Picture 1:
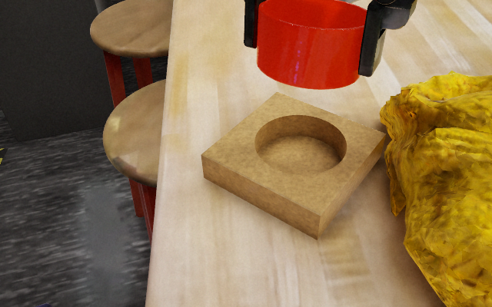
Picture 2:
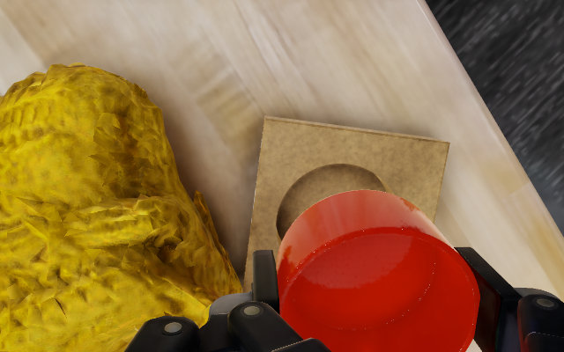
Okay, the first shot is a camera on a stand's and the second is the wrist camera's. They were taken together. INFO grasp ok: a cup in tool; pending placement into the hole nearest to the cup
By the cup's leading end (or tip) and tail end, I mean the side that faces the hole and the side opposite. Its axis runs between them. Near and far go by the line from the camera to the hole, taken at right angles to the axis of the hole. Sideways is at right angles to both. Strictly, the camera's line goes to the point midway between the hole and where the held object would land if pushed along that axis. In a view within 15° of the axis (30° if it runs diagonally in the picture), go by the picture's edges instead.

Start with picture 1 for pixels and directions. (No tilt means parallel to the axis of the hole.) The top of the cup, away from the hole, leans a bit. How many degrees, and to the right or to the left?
4° to the right
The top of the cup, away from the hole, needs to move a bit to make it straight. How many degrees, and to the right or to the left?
4° to the left
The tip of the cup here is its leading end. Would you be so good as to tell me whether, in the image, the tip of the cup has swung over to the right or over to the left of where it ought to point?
It has swung 4° over to the left.
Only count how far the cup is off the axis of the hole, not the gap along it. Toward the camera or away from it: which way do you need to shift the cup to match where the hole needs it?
Away
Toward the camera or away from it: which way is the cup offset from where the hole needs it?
Toward
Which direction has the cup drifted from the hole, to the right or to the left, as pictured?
It has drifted to the right.
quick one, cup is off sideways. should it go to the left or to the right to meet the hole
to the left
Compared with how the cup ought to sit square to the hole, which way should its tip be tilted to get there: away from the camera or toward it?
Away from the camera
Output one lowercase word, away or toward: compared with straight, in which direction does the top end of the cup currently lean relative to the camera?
away
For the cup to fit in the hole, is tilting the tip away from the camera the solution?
Yes
